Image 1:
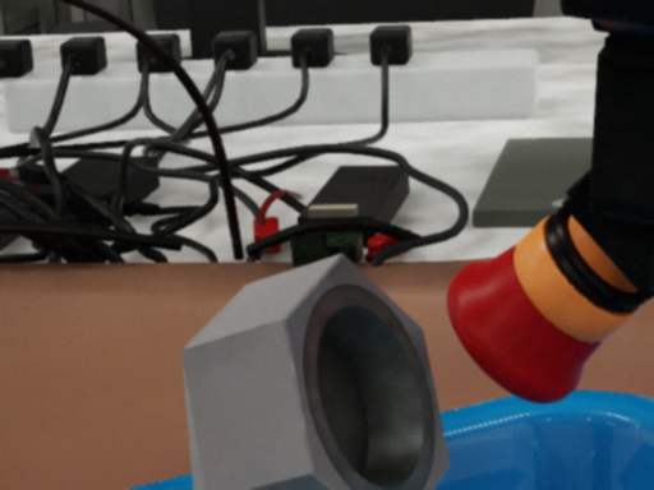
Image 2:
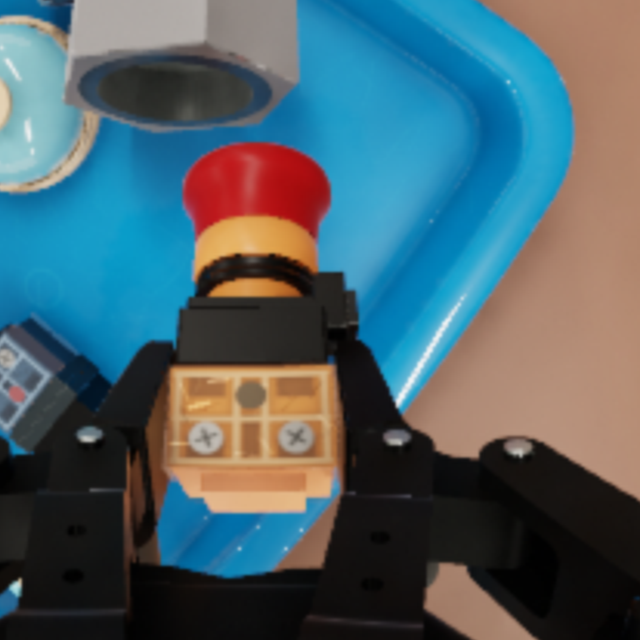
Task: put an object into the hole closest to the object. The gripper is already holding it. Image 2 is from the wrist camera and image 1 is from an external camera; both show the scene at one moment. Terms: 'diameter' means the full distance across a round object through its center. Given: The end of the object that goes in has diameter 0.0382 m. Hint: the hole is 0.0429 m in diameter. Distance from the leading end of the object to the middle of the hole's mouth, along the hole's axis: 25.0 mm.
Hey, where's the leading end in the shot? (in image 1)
[502, 342]

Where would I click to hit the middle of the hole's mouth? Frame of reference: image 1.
[372, 395]

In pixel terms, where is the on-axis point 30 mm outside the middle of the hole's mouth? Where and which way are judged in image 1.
[483, 365]

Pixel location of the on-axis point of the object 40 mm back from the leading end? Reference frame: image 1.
[621, 238]

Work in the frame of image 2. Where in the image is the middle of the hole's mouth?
[175, 94]

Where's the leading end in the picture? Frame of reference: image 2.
[256, 182]

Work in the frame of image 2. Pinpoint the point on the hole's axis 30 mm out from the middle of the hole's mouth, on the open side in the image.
[171, 202]

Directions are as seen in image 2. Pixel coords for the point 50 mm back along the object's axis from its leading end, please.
[255, 359]

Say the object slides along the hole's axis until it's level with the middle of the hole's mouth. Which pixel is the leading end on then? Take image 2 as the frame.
[256, 93]

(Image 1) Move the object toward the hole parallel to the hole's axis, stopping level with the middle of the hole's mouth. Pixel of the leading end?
[413, 367]

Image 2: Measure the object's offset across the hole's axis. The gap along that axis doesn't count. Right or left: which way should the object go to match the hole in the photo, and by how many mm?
Left, 22 mm

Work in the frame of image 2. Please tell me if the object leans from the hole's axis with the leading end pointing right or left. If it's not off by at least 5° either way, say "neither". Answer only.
neither

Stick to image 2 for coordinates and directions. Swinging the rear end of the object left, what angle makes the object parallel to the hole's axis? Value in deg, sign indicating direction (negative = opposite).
-2

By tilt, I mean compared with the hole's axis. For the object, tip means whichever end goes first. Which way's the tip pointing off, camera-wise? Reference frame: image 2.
Away from the camera.

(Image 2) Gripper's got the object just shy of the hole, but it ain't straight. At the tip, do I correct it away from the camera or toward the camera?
Toward
